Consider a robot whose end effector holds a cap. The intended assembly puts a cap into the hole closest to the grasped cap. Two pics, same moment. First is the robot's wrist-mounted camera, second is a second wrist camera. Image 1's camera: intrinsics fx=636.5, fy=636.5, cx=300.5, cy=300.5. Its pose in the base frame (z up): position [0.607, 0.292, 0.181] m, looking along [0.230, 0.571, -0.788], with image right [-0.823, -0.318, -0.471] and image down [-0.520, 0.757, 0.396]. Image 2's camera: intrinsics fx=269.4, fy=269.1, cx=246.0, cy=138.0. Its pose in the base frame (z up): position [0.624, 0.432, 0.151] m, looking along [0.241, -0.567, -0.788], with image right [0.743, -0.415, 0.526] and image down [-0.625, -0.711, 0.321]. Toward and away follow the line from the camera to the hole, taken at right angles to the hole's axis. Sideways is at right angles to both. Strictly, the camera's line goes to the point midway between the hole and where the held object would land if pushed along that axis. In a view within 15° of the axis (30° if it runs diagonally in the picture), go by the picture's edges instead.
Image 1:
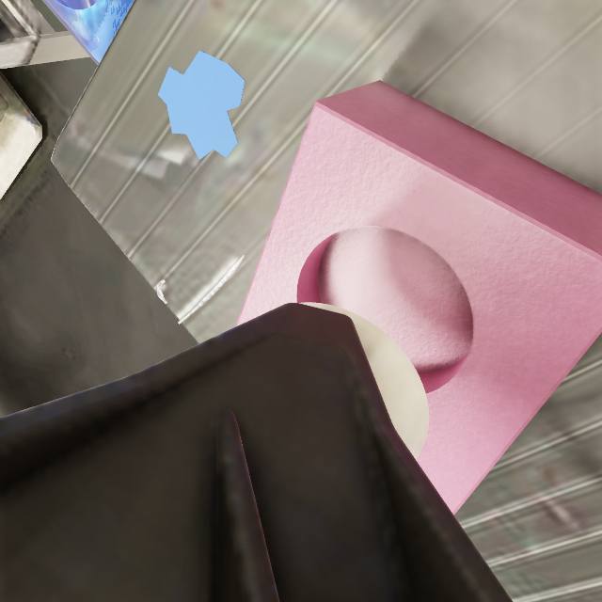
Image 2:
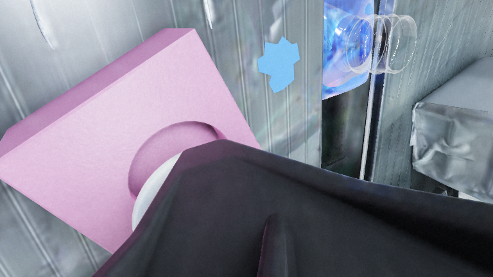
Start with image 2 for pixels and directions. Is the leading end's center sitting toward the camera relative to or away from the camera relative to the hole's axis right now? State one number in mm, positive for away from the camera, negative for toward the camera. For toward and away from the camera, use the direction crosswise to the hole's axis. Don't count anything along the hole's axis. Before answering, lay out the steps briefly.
Image 2: leading end at x=203, y=206, hole at x=186, y=173
Image 1: leading end at x=330, y=395, hole at x=379, y=315
Let g be the gap along the axis, d the offset away from image 2's camera, and s the offset to the right in image 2
s ≈ -2.5 mm
In image 2 it looks 11.0 mm out along the axis: 0.55 g + 0.84 d + 0.02 s = 11.0
In image 1 it looks 18.1 mm out along the axis: 0.56 g - 0.82 d + 0.15 s = 18.1
Solving: g = 26.7 mm, d = -4.3 mm
Final answer: -4.3
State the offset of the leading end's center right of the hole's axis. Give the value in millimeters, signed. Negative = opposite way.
-2.5
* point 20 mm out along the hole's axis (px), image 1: x=342, y=356
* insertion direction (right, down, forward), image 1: [0.47, -0.40, 0.79]
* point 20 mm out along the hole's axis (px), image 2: x=207, y=198
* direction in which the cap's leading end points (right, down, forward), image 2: [-0.51, -0.33, 0.79]
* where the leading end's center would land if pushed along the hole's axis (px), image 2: x=175, y=169
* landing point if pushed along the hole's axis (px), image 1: x=380, y=335
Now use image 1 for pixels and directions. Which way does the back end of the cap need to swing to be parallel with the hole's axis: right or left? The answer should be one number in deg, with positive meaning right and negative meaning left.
-1
